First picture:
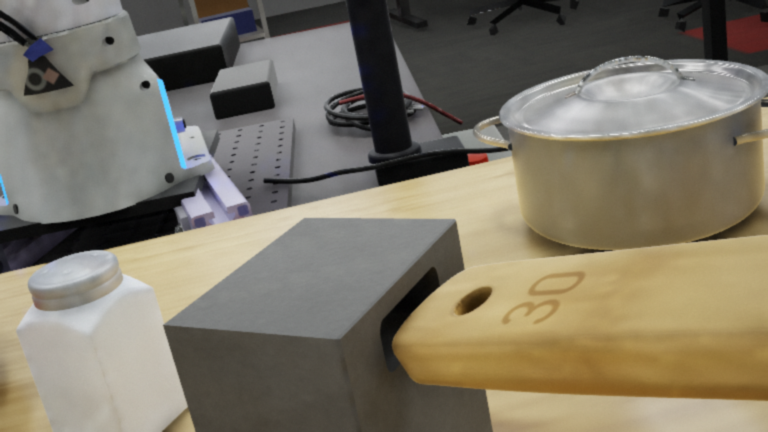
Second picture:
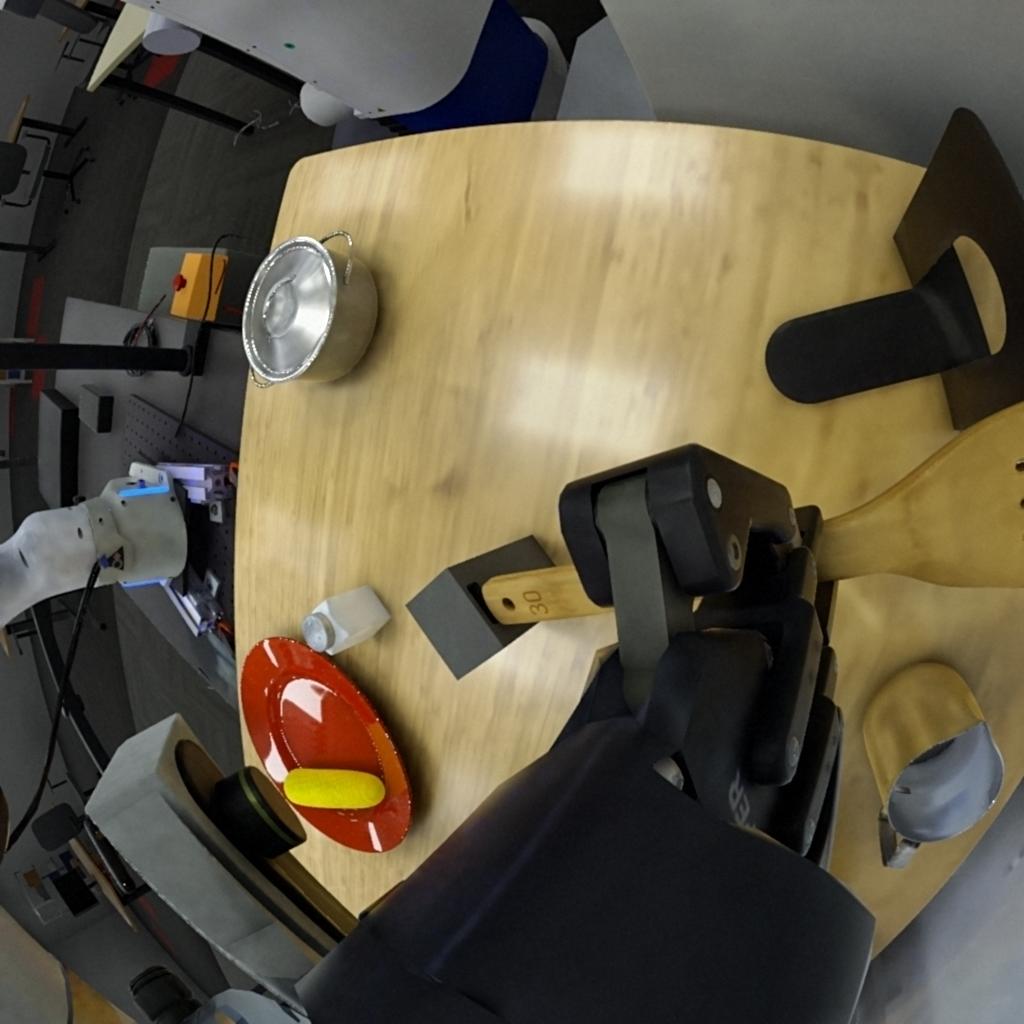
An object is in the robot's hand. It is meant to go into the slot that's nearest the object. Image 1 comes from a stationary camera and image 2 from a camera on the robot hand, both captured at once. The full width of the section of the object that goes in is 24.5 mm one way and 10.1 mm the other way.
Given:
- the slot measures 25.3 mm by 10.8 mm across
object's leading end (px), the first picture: [427, 324]
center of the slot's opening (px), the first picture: [413, 317]
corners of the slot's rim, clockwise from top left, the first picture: [435, 263], [444, 311], [389, 377], [377, 324]
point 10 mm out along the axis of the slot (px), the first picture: [461, 320]
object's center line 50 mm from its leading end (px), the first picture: [638, 323]
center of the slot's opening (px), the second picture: [484, 602]
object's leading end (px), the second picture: [491, 601]
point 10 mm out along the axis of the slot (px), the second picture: [497, 592]
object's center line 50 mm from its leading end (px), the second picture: [565, 591]
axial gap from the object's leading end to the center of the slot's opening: 3.8 mm
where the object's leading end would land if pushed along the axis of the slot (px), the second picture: [486, 605]
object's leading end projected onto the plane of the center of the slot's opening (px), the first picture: [409, 322]
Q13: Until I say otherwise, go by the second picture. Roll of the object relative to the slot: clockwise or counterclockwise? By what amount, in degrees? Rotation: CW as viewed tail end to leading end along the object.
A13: counterclockwise, 11°
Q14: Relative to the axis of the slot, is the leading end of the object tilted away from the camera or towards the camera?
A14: away
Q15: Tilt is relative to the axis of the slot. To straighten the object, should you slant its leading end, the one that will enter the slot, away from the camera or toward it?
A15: toward
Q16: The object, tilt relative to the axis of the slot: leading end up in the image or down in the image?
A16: up
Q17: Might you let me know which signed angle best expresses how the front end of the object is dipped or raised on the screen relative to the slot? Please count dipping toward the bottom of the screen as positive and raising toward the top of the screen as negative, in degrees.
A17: -20°
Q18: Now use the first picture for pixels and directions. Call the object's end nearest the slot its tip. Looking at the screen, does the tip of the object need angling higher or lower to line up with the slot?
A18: Higher
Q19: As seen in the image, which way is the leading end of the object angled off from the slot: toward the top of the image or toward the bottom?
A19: bottom
